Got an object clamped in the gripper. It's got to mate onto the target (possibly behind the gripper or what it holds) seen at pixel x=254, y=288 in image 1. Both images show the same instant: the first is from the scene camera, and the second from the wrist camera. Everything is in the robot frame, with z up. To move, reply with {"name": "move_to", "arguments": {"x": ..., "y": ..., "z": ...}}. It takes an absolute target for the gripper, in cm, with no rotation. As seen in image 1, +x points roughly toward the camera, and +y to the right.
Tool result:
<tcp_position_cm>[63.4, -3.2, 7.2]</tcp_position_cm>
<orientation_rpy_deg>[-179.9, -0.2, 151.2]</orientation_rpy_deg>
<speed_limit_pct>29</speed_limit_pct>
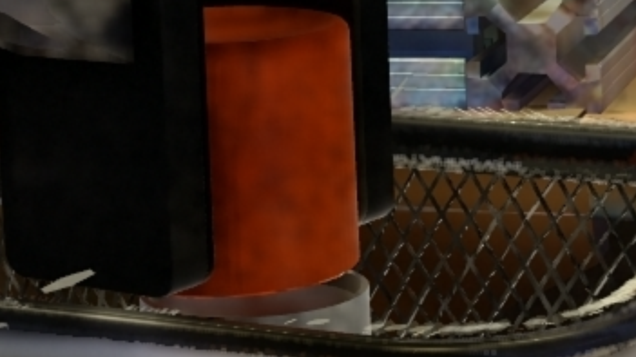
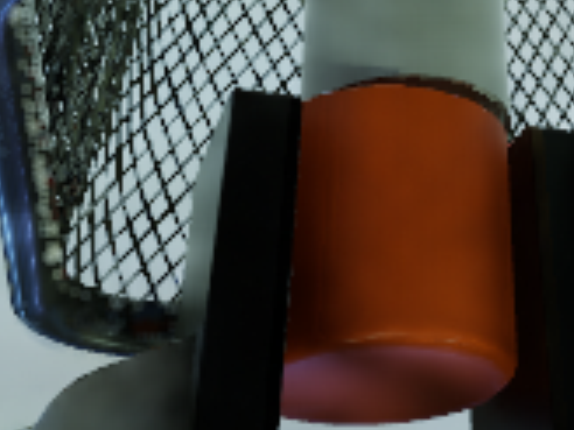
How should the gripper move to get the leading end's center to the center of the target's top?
{"name": "move_to", "arguments": {"x": 63.2, "y": -3.0, "z": 6.9}}
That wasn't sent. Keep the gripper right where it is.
{"name": "move_to", "arguments": {"x": 63.4, "y": -3.2, "z": 7.2}}
